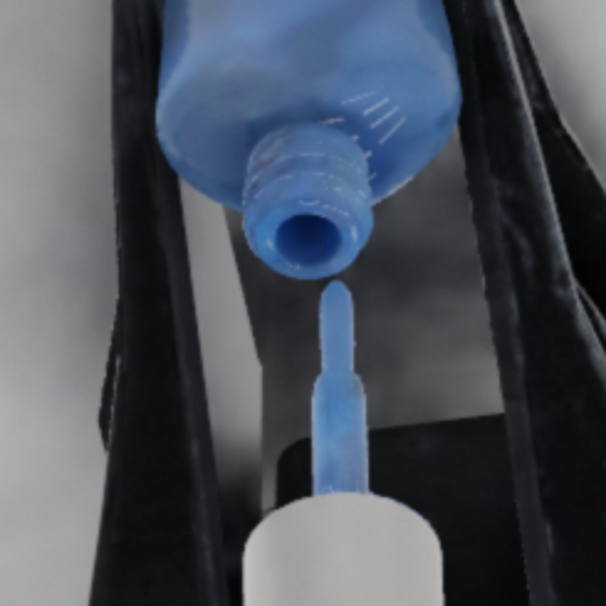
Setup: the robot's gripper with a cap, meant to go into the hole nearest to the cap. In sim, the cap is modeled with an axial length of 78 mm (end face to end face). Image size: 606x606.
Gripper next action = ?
Move the cap 3 mm to the left and 2 mm nearer to the camera. Then guide it straight in.
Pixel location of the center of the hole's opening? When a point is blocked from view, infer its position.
(307, 240)
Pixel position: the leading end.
(336, 285)
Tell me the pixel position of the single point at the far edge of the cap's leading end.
(336, 296)
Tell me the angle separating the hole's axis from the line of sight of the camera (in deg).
41.8°
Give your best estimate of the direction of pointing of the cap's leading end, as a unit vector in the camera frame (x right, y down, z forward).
[-0.04, -0.75, 0.66]
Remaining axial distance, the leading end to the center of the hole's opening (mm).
4 mm
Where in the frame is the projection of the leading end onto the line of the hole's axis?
(308, 271)
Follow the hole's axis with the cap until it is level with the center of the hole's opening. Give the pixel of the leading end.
(335, 254)
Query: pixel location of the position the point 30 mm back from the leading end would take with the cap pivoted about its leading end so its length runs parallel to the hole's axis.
(342, 525)
